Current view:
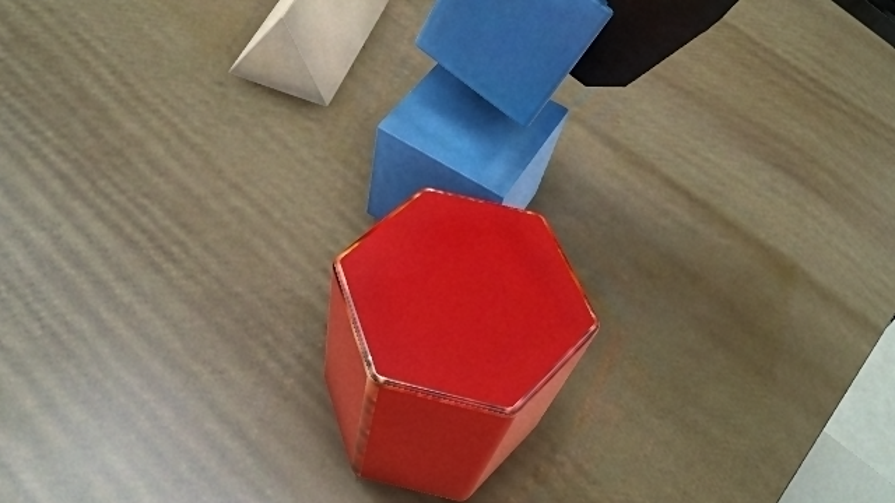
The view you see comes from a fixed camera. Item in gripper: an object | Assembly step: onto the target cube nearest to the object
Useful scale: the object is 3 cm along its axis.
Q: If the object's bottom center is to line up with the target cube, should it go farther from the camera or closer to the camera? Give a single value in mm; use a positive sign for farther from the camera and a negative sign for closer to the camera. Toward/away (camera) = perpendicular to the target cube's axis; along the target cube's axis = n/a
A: -10.5
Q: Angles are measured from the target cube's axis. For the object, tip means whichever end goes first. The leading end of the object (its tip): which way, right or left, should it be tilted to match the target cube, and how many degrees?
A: Right, 14.7°
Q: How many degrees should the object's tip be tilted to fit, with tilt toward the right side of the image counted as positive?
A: 14.7°
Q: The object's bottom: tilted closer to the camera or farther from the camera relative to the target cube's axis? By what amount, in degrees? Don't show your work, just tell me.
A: 4.4° closer
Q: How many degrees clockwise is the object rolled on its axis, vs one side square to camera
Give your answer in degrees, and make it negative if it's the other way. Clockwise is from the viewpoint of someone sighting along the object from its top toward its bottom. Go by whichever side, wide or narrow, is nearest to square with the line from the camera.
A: 5.9
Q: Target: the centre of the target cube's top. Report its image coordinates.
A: (476, 117)
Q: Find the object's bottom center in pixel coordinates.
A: (498, 56)
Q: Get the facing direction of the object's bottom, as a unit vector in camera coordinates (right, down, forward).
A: [-0.41, 0.53, 0.74]
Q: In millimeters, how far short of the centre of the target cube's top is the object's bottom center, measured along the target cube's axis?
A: 7.7 mm
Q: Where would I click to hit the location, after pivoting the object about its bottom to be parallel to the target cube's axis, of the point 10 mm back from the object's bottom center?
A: (509, 16)
